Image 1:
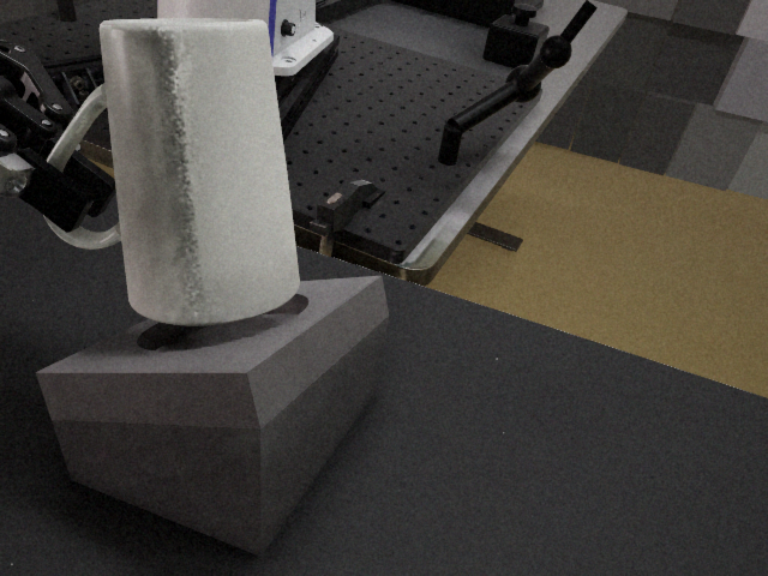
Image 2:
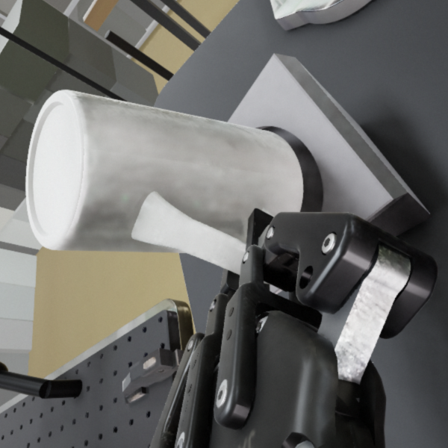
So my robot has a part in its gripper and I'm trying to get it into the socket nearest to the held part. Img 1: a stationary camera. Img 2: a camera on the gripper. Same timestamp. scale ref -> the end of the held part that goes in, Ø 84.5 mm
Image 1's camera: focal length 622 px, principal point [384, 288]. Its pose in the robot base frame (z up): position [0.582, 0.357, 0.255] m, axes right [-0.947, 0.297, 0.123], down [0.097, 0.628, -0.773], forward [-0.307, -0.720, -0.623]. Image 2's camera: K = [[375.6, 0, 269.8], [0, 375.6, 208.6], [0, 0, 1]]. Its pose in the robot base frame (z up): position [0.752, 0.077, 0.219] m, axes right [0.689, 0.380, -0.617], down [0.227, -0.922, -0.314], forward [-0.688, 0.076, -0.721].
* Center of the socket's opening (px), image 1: [225, 318]
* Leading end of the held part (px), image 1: [216, 288]
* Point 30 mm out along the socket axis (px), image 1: [211, 263]
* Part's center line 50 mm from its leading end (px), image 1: [205, 193]
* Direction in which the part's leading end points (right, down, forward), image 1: [0.00, 0.91, 0.42]
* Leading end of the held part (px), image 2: [254, 192]
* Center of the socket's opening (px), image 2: [269, 188]
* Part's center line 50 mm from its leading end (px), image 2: [194, 185]
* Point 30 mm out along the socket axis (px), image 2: [241, 195]
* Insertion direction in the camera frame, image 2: [0.61, -0.20, 0.76]
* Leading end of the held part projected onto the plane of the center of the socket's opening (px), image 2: [269, 188]
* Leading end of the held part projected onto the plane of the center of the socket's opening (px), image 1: [224, 318]
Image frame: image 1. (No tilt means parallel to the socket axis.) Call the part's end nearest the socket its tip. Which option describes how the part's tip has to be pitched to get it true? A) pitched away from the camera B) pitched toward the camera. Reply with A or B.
B
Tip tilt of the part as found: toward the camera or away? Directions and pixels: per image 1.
As found, the tip is tilted 13° away from the camera.
